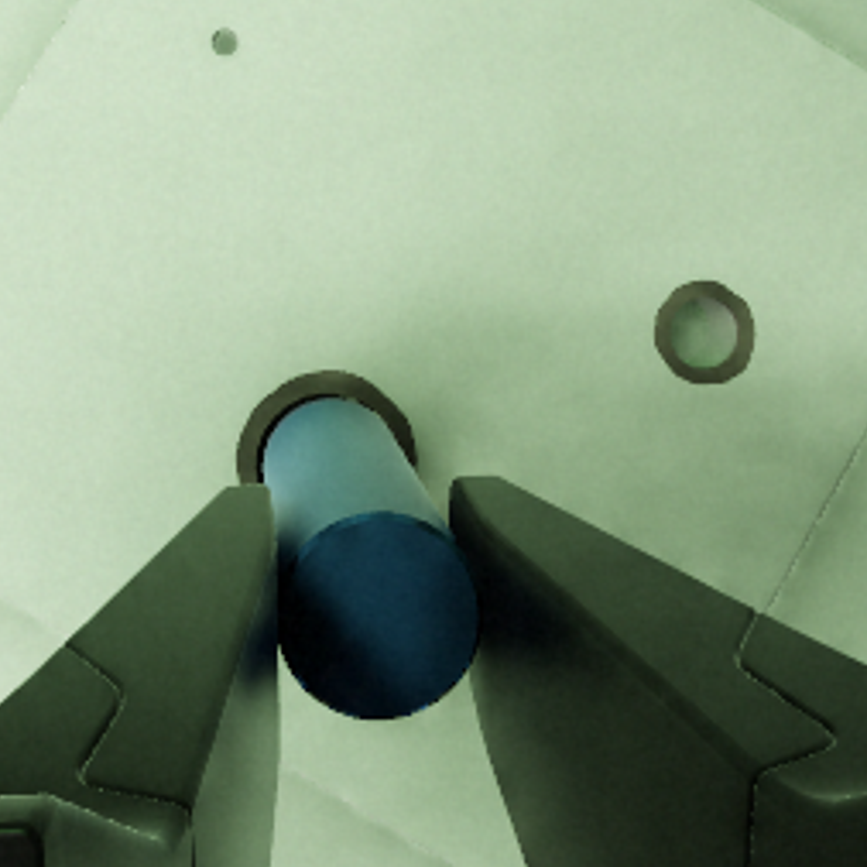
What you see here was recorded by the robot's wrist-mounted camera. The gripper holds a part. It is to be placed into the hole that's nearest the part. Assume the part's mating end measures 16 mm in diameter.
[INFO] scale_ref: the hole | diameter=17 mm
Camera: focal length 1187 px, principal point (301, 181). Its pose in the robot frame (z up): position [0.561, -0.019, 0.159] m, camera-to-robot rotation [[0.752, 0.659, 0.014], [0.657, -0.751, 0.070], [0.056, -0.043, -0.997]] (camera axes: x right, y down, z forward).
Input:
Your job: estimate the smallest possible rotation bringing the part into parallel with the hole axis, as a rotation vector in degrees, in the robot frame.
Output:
[-2, -1, 0]
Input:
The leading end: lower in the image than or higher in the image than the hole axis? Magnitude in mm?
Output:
0.5 mm higher
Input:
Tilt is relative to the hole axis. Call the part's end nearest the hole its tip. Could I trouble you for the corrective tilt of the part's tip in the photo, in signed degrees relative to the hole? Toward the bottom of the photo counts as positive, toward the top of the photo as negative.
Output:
+2°
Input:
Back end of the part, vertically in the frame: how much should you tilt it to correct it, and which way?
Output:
2°, up
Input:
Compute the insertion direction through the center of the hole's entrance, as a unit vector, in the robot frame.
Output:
[0.00, 0.00, -1.00]
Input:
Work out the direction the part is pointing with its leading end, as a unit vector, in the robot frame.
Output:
[-0.02, 0.03, -1.00]
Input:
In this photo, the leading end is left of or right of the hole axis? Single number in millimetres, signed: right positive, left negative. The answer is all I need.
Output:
+0.3
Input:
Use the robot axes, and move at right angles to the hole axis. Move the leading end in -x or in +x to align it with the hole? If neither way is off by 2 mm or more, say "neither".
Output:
neither
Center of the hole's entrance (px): (326, 465)
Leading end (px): (331, 465)
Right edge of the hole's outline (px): (398, 464)
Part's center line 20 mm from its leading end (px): (346, 511)
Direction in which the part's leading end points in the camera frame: [-0.05, 0.01, 1.00]
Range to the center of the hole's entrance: 14.7 cm
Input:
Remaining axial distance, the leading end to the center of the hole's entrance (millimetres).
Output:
Can't tell exactly when looking along the axis: probably 0 to 7 mm. A look from the side would help.
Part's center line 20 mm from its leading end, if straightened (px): (347, 504)
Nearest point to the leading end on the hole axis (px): (328, 470)
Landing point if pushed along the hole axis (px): (329, 460)
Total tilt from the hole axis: 2 degrees
